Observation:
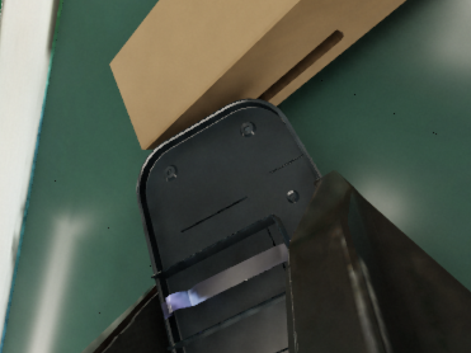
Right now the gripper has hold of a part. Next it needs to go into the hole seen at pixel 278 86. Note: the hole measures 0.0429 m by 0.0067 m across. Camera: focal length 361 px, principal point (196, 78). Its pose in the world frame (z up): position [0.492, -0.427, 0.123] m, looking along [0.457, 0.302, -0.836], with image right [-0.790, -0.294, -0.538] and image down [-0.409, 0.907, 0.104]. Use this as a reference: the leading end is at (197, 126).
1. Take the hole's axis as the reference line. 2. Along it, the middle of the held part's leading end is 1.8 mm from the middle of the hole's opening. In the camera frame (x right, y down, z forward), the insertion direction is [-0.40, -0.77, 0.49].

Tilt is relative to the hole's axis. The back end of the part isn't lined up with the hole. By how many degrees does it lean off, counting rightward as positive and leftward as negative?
-2°

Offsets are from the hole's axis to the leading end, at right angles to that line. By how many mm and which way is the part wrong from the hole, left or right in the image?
23 mm left

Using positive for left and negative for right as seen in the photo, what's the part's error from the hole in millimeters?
+23 mm

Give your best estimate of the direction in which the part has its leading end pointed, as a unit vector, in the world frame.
[0.83, -0.36, -0.43]

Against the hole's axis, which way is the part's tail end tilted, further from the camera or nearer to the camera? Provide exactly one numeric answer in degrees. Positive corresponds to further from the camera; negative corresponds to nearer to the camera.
-10

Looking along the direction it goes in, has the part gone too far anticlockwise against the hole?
No

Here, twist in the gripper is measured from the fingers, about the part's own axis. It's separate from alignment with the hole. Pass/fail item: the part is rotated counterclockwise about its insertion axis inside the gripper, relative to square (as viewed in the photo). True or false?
False

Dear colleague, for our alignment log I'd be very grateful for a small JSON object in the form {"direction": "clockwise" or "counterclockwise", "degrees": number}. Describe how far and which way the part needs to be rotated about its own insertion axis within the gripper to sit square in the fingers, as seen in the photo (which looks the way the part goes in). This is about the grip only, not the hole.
{"direction": "counterclockwise", "degrees": 15}

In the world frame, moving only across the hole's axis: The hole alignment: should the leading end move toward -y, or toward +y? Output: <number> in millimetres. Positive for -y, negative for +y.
+13

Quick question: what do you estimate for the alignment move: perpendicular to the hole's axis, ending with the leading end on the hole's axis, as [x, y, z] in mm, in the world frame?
[-12.0, -12.9, -17.3]
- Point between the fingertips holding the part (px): (247, 238)
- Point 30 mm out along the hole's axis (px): (345, 188)
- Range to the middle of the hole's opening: 10.0 cm
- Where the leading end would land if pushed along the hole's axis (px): (194, 120)
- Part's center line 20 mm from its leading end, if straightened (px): (233, 200)
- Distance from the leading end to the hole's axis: 25 mm
